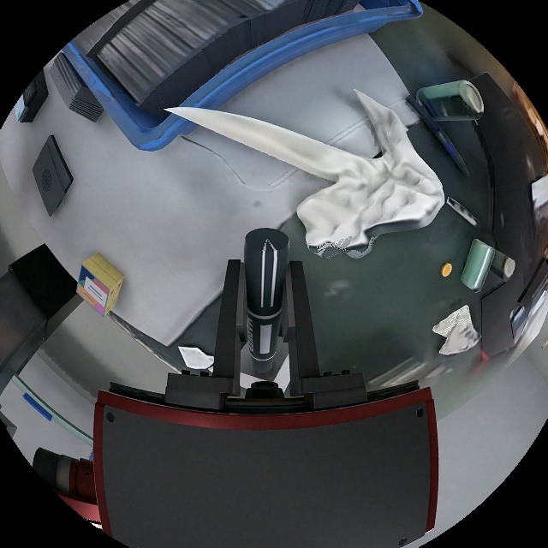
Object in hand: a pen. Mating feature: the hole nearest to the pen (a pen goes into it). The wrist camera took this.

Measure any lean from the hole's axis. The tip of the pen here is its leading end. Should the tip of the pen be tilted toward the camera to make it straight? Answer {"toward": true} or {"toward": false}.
{"toward": true}

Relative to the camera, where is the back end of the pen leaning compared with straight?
Toward the camera

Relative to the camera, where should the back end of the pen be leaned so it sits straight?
Away from the camera

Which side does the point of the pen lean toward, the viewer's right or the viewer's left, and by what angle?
The viewer's left, 10°

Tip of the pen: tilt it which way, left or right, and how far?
10° to the right

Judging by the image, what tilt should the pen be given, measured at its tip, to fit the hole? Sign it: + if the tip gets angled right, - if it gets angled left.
10°

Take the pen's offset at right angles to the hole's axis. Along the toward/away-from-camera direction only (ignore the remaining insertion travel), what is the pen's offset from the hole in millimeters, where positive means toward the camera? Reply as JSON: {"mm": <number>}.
{"mm": 5.8}

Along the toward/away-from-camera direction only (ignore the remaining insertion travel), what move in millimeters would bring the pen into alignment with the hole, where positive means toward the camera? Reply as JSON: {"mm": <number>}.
{"mm": -5.8}

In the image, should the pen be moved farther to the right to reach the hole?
Yes
